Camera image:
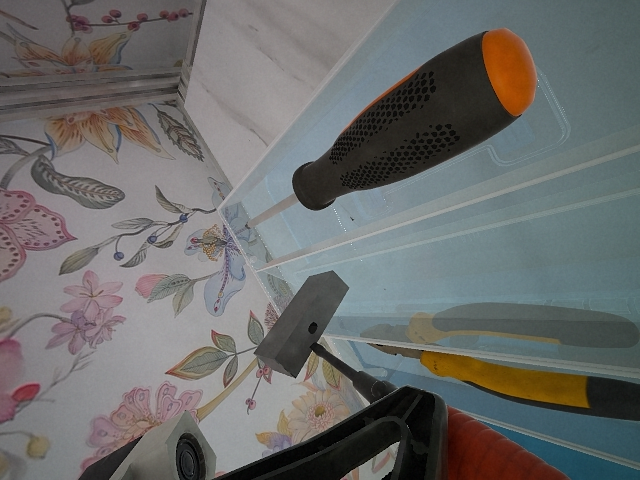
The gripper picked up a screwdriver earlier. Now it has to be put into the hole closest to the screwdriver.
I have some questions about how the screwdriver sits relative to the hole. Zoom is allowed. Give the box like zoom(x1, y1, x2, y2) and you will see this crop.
zoom(270, 290, 370, 390)
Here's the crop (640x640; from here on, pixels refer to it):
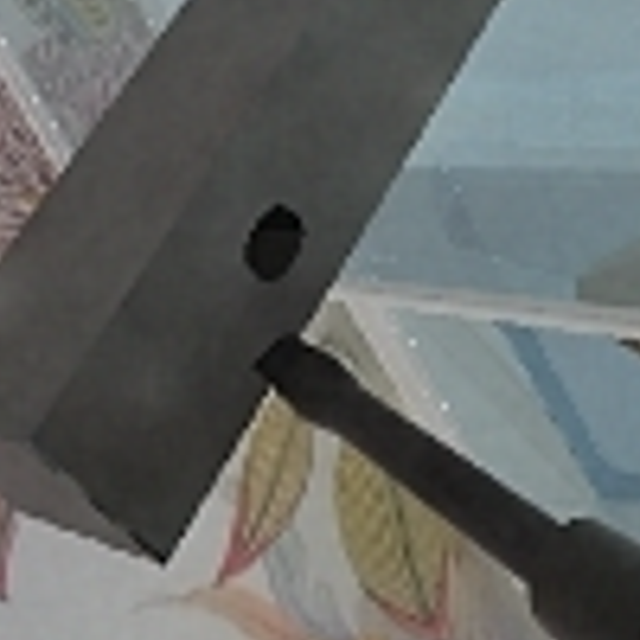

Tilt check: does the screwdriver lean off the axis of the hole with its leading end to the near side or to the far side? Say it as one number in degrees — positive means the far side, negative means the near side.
6

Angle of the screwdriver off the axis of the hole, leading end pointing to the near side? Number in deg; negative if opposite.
-6

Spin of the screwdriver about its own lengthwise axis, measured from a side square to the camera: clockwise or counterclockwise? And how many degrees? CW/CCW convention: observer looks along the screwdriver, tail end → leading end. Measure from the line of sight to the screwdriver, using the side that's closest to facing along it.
Can't tell exactly from this view: probably between 29 degrees clockwise and 0 degrees. I'd look again from closer, or from another side.
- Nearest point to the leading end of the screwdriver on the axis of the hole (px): (286, 243)
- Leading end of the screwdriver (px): (269, 351)
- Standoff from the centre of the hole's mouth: 2 mm

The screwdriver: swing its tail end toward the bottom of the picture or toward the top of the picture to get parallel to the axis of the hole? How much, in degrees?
12 degrees up

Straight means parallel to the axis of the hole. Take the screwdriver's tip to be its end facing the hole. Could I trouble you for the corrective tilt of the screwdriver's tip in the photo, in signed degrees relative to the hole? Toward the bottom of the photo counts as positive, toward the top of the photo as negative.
+12°

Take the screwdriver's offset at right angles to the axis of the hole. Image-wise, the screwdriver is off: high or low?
Low

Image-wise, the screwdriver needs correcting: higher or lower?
Higher
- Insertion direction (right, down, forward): [-0.55, 0.24, 0.80]
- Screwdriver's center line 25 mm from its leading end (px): (399, 447)
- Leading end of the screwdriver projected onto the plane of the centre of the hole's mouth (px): (257, 349)
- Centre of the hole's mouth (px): (274, 243)

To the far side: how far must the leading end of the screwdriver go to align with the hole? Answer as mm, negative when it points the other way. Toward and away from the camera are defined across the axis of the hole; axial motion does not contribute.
1

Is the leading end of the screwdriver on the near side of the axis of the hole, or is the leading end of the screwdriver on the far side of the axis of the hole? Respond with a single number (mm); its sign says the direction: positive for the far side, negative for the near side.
-1
